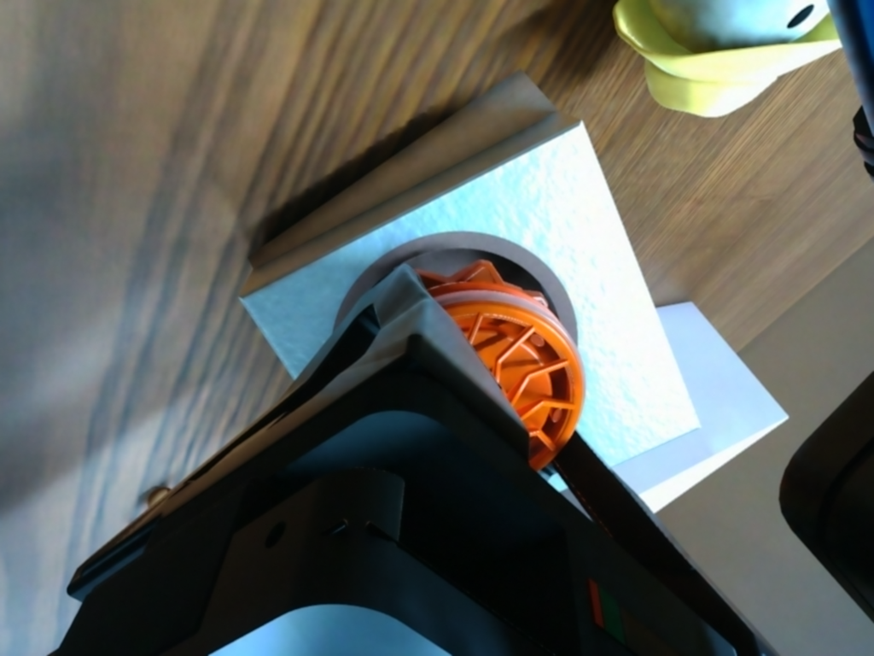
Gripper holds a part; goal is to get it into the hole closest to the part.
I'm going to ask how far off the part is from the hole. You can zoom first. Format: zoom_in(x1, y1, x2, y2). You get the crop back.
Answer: zoom_in(240, 110, 680, 550)
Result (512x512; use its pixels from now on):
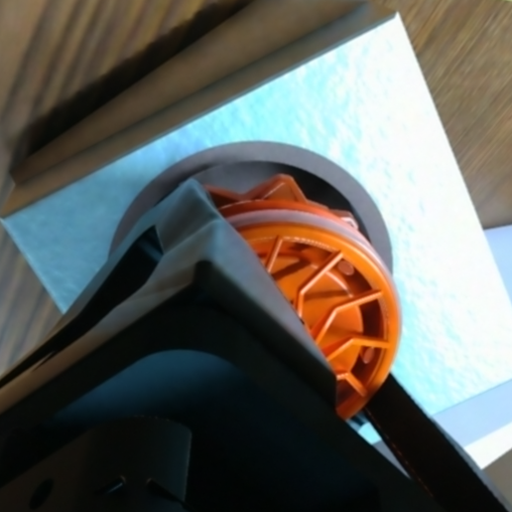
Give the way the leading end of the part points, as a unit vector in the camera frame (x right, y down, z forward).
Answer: [-0.12, -0.45, 0.88]
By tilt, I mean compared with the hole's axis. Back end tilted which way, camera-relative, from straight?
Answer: Away from the camera.
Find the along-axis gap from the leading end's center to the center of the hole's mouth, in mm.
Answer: 7.2
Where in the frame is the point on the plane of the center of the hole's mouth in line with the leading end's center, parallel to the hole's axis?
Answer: [248, 270]
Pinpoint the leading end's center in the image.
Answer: [251, 284]
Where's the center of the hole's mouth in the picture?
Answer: [251, 281]
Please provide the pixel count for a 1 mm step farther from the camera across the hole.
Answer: 4.0
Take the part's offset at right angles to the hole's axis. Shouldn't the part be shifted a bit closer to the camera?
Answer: No
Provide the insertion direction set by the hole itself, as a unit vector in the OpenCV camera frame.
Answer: [-0.08, -0.39, 0.92]
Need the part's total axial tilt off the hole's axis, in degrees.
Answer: 4
